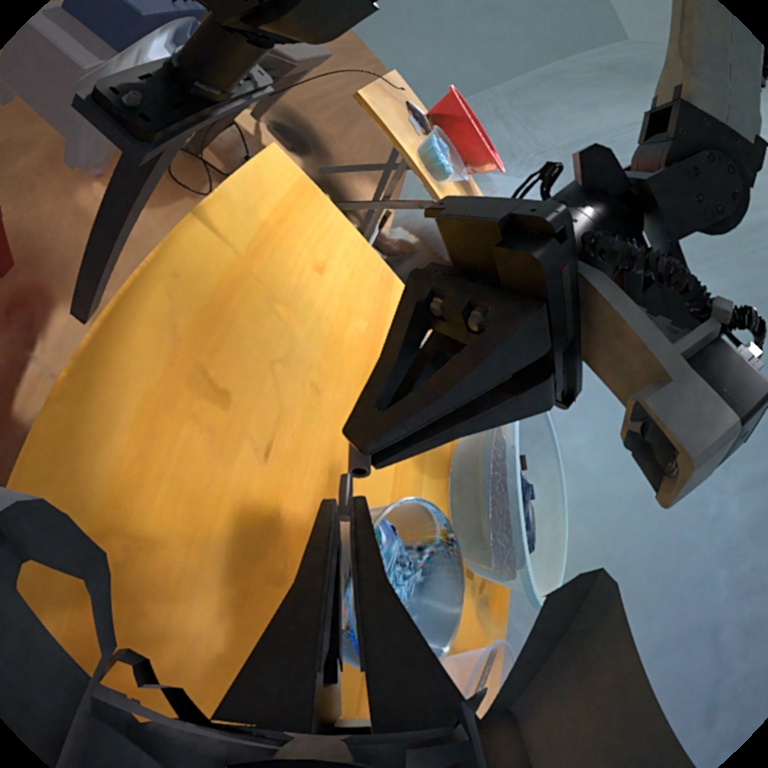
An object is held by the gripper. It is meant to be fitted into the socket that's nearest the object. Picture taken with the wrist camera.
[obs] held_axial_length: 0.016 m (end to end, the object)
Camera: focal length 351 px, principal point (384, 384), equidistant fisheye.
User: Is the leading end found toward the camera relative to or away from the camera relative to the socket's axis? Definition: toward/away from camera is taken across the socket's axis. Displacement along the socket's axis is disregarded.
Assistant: toward
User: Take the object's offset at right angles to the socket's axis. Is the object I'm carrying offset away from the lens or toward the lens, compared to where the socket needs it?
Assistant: It's offset toward the lens.
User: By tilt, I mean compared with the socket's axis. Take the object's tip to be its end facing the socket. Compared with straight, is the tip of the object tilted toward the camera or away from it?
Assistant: The tip is tilted 4° toward the camera.
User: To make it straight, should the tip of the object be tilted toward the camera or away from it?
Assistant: The tip should be tilted 4° away from the camera.
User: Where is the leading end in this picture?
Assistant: (346, 476)
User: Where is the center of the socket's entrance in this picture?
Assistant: (359, 472)
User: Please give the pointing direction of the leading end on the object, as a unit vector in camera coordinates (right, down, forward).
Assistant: [-0.01, -0.74, 0.67]
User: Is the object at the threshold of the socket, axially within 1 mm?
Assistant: no
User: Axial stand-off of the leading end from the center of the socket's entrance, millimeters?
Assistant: 3.2 mm
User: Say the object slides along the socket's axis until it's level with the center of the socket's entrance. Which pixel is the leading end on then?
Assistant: (347, 468)
